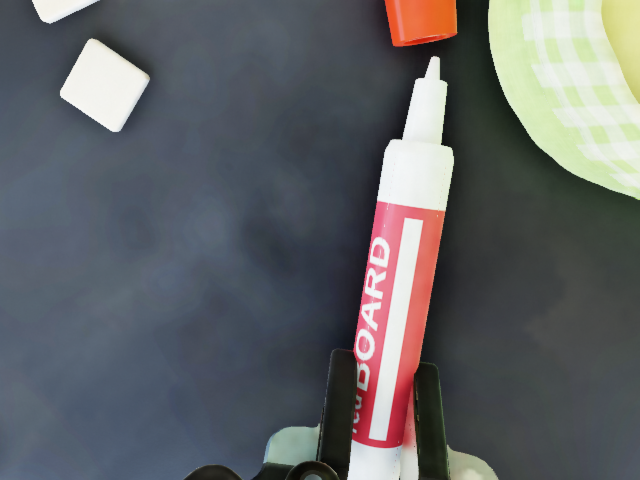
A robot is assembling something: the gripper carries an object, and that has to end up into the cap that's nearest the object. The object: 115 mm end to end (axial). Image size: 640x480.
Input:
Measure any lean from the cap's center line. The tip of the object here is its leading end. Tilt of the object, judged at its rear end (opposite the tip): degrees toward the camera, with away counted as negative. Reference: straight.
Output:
9°
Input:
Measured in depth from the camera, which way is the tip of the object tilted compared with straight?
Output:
Away from the camera
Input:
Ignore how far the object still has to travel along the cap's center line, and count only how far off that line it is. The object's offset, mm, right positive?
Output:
2 mm
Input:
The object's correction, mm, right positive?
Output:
-2 mm
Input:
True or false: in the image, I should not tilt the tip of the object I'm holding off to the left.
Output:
False
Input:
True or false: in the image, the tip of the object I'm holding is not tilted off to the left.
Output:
True
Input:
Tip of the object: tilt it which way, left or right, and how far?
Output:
16° to the left
